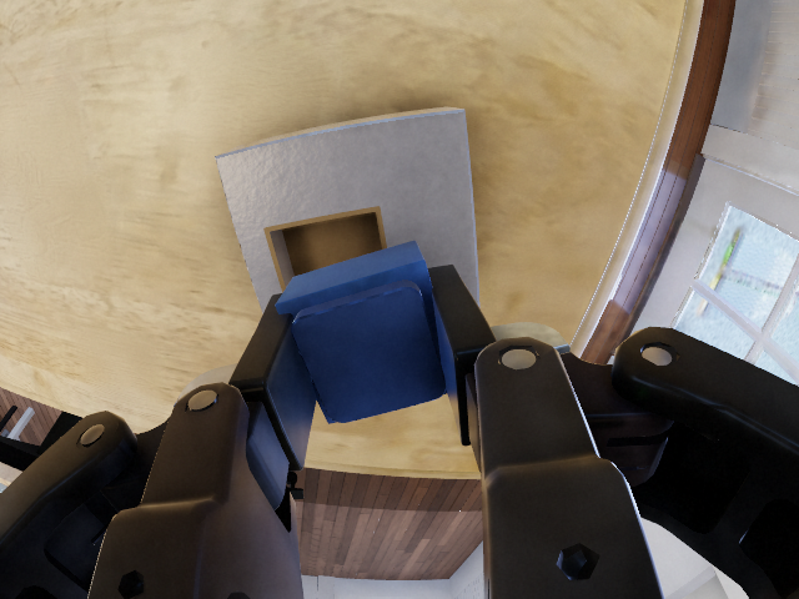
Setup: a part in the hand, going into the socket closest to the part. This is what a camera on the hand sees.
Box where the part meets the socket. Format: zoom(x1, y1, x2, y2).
zoom(240, 110, 610, 480)
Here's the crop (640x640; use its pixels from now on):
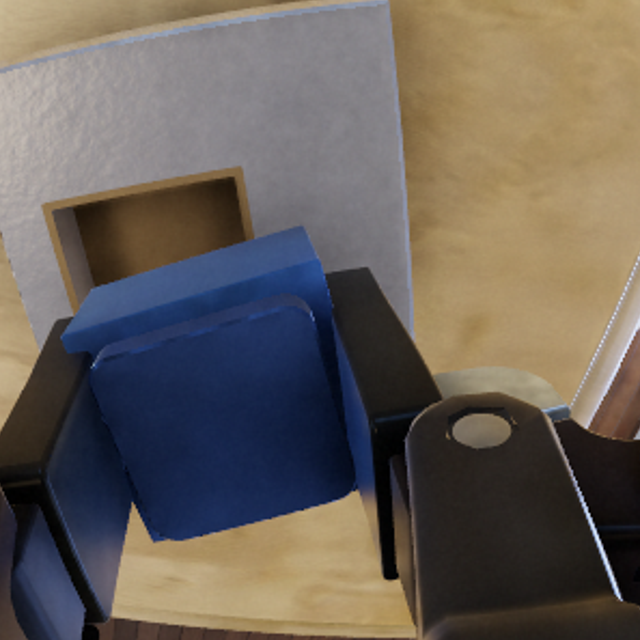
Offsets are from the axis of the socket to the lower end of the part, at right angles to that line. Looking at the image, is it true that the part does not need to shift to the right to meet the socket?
Yes
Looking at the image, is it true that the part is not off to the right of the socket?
No
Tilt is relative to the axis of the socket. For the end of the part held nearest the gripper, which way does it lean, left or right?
left
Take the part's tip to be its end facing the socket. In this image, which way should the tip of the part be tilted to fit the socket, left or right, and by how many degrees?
Left, 2 degrees
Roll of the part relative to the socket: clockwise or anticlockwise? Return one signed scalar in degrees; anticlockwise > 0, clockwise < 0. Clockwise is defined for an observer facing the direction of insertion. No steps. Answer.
7
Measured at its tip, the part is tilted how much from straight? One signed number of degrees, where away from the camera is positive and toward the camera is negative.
+9°
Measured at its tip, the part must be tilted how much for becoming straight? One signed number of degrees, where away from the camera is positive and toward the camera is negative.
-9°
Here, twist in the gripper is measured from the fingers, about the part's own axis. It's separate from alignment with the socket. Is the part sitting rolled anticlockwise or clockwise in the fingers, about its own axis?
anticlockwise
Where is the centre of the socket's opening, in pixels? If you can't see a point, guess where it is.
(160, 277)
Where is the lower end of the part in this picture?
(228, 356)
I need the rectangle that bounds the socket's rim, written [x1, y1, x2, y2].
[51, 175, 263, 366]
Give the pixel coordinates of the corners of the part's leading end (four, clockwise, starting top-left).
(90, 288), (303, 224), (356, 417), (164, 470)
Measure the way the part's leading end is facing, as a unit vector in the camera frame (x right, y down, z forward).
[-0.06, -0.35, 0.94]
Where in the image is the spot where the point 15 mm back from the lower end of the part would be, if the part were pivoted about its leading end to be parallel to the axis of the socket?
(230, 416)
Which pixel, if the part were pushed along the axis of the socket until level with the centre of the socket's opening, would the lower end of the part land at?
(226, 275)
